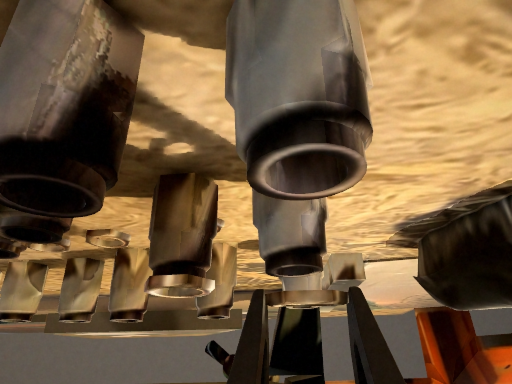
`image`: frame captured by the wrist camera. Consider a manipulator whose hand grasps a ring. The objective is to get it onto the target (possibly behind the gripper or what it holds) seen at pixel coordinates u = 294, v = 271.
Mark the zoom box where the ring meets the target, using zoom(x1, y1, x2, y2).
zoom(210, 190, 370, 350)
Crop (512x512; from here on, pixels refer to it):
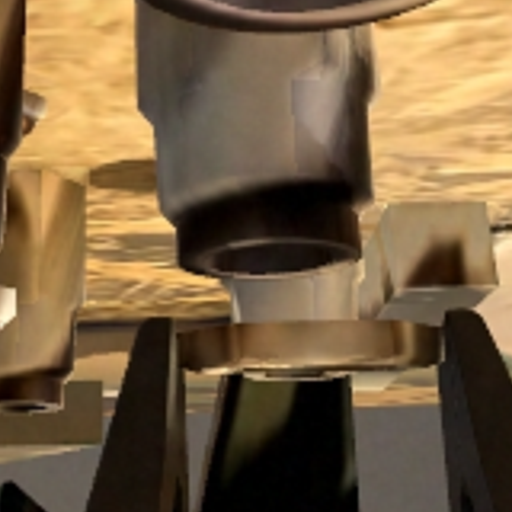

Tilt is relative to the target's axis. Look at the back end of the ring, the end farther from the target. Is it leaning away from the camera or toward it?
Away

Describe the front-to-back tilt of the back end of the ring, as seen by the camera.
Leaning away from the camera

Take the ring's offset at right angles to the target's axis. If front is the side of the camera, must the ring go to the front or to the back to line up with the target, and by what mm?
To the back, 5 mm.

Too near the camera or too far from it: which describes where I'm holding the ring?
Too near the camera.

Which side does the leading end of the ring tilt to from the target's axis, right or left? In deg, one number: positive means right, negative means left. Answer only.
1

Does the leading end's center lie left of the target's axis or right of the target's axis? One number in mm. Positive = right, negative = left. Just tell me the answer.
4

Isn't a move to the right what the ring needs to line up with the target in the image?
No

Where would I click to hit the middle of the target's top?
(269, 260)

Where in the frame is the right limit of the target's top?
(363, 256)

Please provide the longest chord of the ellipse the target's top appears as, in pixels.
186 px

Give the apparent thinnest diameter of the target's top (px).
43 px

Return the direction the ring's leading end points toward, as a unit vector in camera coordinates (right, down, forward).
[-0.02, -0.94, 0.35]

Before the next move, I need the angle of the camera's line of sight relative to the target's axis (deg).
77 degrees

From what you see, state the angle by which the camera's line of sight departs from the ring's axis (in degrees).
86 degrees

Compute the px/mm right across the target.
8.8

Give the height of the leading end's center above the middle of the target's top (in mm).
9 mm

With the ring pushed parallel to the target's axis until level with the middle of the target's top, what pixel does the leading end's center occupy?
(300, 249)
